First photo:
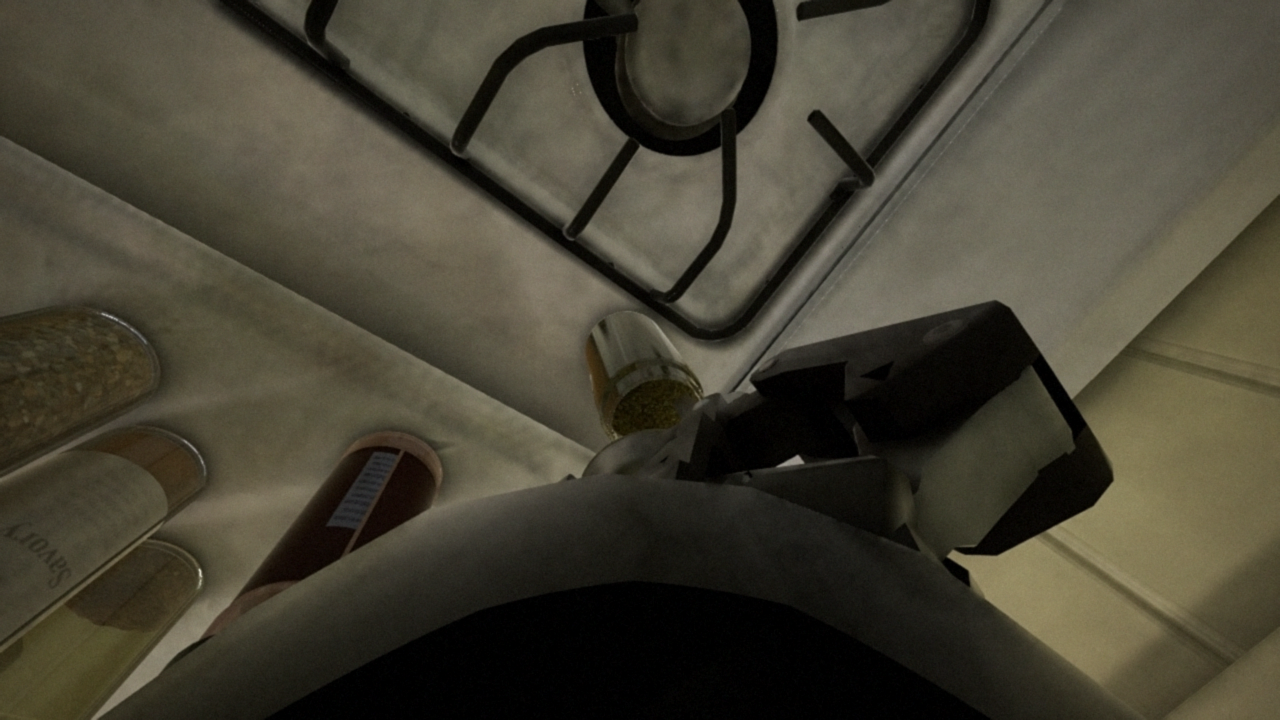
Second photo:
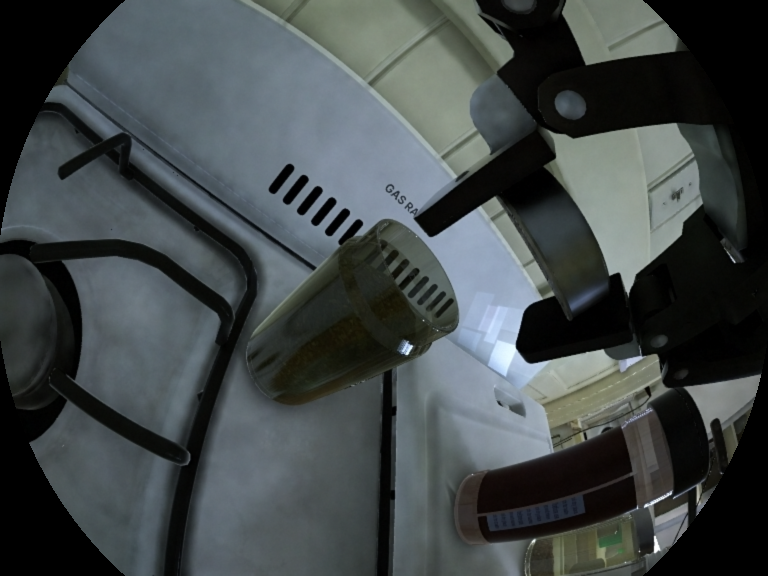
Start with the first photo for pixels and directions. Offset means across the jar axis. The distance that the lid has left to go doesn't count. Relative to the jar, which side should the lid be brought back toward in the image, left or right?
Right
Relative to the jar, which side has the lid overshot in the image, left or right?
Left
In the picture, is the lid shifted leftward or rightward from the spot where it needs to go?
It's shifted leftward.
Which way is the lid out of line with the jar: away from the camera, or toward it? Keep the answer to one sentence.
It is out of line away from the camera.
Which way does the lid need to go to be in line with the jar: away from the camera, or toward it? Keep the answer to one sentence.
It needs to go toward the camera.
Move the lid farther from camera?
No
